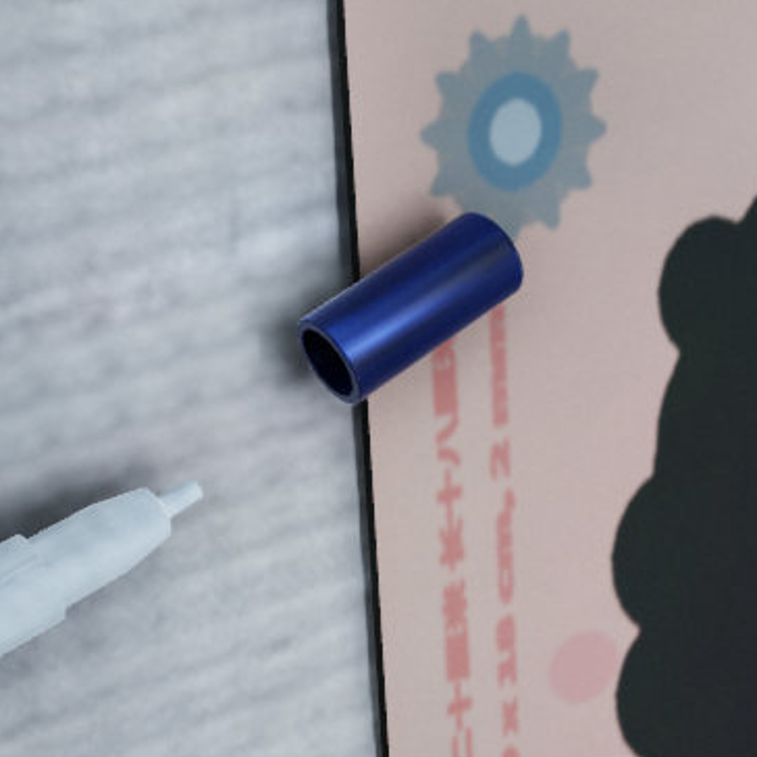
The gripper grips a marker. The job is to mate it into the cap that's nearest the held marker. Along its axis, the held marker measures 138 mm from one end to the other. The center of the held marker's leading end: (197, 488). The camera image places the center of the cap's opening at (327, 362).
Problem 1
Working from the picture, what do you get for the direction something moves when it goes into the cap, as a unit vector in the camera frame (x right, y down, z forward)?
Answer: [0.82, -0.55, 0.15]
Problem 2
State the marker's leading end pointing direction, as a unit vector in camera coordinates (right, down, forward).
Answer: [0.86, -0.47, 0.21]
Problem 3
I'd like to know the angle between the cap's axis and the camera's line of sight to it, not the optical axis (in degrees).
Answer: 70°
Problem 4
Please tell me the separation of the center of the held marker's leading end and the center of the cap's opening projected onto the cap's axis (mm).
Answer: 26 mm
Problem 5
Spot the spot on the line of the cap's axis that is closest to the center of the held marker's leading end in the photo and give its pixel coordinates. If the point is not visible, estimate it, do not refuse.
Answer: (183, 460)
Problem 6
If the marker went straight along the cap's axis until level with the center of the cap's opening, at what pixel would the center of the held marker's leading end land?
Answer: (339, 391)
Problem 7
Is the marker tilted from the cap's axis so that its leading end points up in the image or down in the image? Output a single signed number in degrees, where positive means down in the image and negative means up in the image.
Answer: 5
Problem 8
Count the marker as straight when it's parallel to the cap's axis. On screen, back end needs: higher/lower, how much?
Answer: Lower, 5°
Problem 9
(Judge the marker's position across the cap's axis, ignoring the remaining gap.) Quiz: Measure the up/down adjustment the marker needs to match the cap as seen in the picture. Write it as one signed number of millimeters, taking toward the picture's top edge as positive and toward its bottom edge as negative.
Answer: +5 mm
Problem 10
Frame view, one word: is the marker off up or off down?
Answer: down
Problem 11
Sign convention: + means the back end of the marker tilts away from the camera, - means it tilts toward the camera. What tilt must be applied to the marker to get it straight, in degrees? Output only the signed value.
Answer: +4
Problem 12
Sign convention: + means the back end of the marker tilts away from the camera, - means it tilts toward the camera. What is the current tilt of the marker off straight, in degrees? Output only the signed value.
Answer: -4
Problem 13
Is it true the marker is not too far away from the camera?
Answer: No
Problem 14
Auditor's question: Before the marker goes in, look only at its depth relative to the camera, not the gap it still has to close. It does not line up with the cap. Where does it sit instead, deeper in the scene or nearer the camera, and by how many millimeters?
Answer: Deeper in the scene, 3 mm
